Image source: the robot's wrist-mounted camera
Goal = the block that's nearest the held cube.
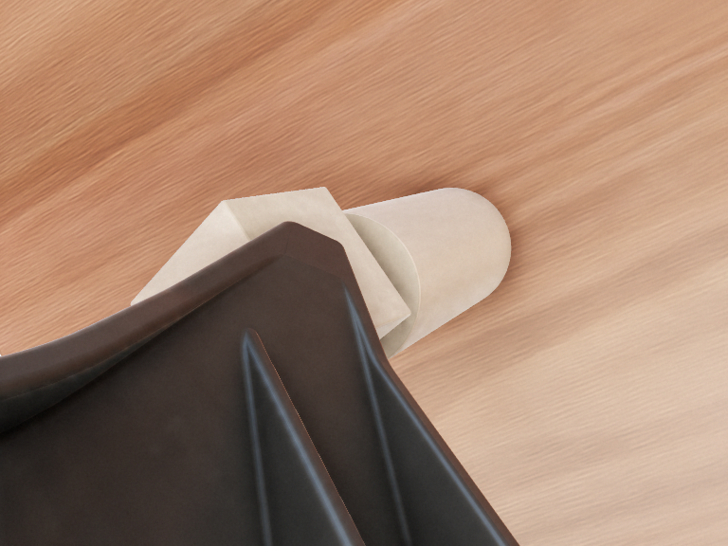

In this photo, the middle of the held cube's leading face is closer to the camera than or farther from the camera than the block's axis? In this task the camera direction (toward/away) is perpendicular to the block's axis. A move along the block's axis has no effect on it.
Farther
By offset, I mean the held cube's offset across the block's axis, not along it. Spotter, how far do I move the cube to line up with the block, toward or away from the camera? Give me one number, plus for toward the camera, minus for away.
+3 mm
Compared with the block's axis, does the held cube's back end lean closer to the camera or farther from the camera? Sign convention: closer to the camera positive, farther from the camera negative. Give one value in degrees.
-16
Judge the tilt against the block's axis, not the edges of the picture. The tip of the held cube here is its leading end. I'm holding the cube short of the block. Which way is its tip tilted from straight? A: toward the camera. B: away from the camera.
A
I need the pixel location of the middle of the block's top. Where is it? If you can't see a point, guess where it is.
[342, 293]
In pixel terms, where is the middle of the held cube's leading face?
[318, 293]
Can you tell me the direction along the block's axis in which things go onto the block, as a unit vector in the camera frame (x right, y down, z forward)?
[0.30, -0.09, 0.95]
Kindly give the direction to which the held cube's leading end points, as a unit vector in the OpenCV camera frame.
[0.53, -0.17, 0.83]
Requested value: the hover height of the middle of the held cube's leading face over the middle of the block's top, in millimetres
5 mm
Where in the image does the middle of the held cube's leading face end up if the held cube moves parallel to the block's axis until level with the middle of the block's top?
[327, 290]
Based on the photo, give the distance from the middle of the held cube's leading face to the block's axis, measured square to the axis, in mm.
3 mm
